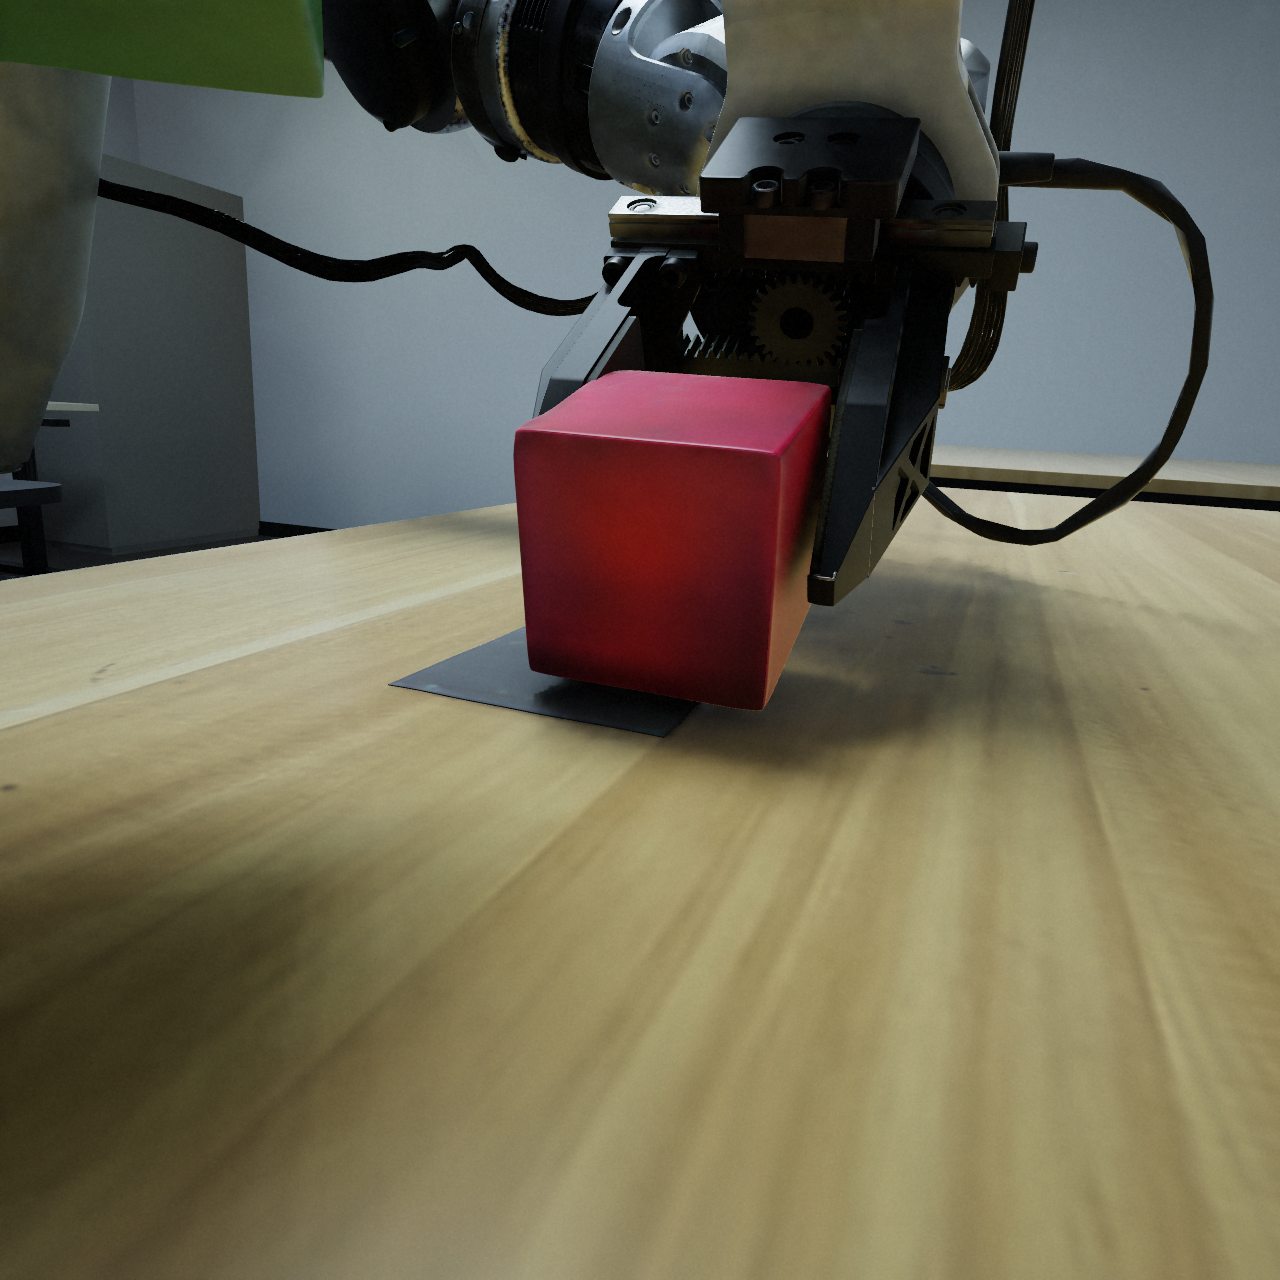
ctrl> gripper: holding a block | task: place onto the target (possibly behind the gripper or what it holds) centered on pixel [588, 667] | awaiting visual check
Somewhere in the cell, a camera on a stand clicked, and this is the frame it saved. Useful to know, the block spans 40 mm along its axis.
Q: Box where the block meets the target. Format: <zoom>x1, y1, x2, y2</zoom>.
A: <zoom>280, 210, 1070, 1000</zoom>
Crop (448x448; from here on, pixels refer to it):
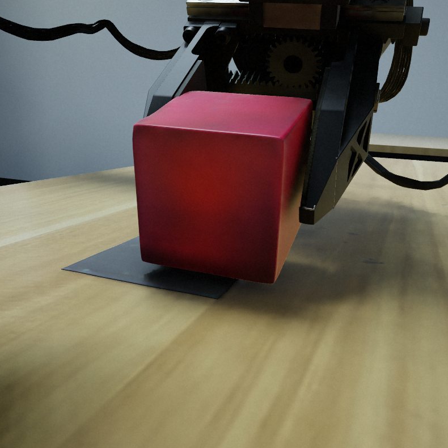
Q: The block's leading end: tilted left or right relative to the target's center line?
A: right
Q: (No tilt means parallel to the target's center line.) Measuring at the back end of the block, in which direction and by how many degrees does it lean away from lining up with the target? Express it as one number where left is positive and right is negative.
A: +3.7°
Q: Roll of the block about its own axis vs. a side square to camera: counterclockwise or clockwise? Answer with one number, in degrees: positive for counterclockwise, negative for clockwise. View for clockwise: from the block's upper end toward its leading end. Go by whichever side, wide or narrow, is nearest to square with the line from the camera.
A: -18.1
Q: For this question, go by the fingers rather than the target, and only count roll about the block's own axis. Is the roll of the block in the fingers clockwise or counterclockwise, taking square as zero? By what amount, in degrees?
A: 0.0°
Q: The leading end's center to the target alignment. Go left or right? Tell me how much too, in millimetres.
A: left, 15.8 mm
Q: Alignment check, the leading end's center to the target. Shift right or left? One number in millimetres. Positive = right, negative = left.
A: -15.8
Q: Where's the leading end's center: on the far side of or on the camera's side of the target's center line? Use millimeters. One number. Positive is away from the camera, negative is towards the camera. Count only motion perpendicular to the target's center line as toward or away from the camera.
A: -5.7
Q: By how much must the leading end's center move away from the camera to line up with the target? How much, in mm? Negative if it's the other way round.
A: +5.7
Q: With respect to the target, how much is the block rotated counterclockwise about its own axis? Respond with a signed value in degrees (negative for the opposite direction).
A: +0.6
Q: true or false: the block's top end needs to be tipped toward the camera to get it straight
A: false
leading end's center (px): (226, 241)
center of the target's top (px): (174, 259)
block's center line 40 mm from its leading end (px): (227, 109)
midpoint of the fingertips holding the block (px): (212, 200)
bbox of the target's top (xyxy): [56, 232, 270, 299]
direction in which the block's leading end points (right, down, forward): [0.02, 0.87, 0.49]
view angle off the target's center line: 73.9°
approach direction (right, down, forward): [-0.05, 0.97, 0.25]
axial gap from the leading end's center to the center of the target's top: 8.2 mm
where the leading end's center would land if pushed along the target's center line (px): (224, 266)
